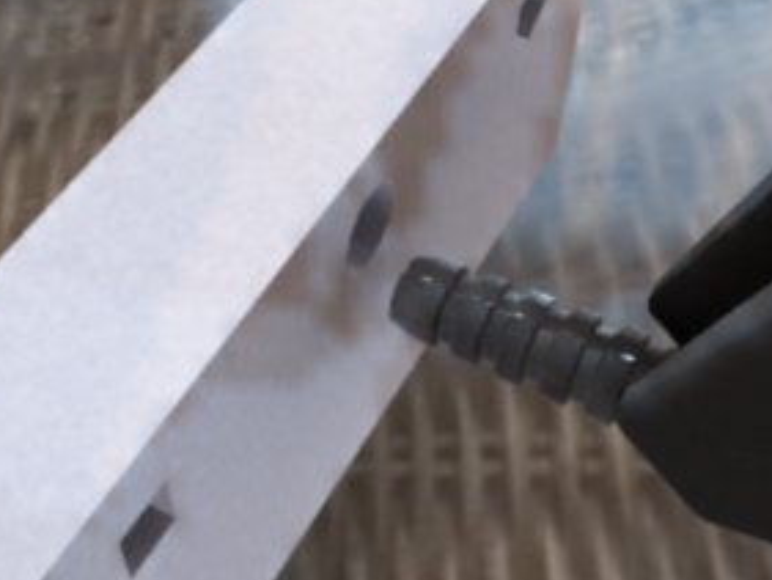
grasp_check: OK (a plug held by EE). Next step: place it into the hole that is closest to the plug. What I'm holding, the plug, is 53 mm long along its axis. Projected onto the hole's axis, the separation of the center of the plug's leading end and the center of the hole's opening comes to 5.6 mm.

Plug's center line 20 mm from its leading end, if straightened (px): x=591, y=367
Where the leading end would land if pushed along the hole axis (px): x=354, y=267
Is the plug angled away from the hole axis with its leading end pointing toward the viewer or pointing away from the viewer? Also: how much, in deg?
Away, 0.4°
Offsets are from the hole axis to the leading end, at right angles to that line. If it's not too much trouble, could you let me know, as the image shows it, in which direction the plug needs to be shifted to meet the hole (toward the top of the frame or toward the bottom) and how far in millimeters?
Toward the top of the frame, 4 mm
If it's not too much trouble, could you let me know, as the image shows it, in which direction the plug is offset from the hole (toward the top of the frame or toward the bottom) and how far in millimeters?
Toward the bottom of the frame, 4 mm
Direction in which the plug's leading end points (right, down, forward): [-0.84, -0.38, 0.39]
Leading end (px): x=402, y=287
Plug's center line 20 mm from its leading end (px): x=592, y=365
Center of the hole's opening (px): x=370, y=227
